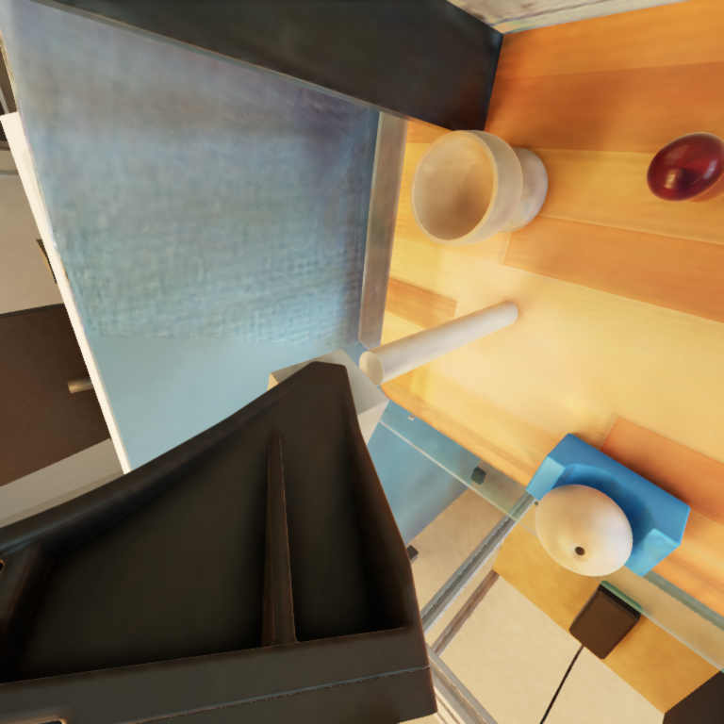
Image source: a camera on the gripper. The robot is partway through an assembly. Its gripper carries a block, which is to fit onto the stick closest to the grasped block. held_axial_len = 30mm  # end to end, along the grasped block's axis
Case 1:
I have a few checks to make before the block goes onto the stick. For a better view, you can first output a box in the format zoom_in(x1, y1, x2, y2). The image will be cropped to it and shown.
zoom_in(280, 310, 450, 480)
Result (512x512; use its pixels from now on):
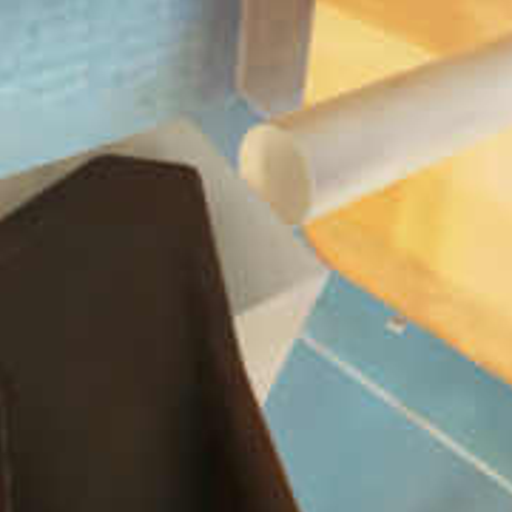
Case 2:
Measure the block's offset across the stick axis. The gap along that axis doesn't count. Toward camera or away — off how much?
2.0 mm toward the camera.
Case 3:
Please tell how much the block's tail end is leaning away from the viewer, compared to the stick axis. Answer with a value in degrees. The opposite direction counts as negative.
0
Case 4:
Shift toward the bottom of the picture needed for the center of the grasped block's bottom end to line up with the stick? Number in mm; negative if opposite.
-8.1
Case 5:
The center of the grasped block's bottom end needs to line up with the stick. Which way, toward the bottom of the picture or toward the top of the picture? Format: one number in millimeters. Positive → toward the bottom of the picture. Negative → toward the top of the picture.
-8.1
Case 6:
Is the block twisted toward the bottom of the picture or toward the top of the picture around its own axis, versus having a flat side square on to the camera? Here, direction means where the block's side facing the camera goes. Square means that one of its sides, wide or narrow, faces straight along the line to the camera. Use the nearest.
Up
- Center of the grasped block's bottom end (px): (224, 266)
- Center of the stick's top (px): (274, 176)
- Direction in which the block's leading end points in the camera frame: [0.74, -0.28, 0.62]
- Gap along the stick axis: 14.9 mm
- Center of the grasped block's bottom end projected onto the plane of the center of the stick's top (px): (306, 227)
